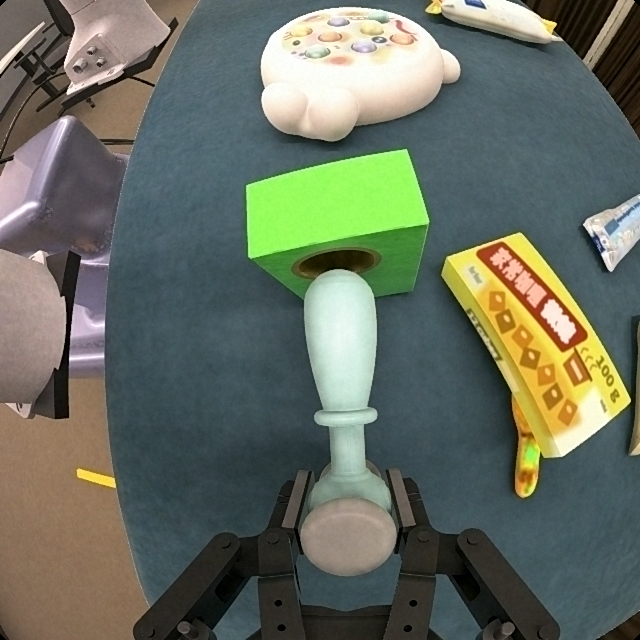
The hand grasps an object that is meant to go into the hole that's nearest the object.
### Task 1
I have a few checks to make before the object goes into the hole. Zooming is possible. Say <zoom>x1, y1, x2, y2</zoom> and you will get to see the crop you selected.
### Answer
<zoom>170, 170, 490, 490</zoom>
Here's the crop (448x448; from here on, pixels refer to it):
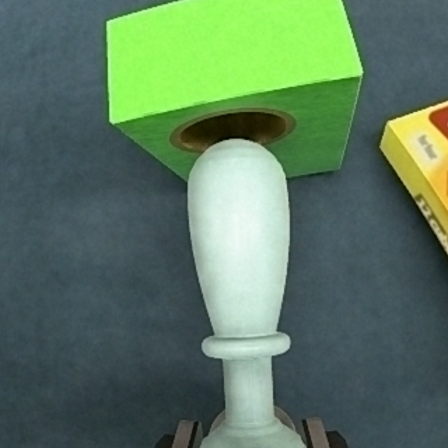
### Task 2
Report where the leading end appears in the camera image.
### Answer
(233, 141)
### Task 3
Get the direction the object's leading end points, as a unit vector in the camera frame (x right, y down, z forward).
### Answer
[-0.05, -0.98, 0.20]
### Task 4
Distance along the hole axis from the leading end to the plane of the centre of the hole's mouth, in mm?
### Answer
3 mm
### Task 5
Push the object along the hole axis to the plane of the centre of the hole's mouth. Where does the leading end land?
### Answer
(232, 133)
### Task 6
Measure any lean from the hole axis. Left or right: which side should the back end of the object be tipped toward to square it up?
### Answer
Right
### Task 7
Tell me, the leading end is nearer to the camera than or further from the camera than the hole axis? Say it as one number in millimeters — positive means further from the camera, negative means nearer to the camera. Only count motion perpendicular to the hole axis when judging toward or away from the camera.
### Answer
0
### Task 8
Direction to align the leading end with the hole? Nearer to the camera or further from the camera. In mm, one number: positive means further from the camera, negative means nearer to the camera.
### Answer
0
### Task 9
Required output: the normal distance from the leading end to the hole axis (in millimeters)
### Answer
0
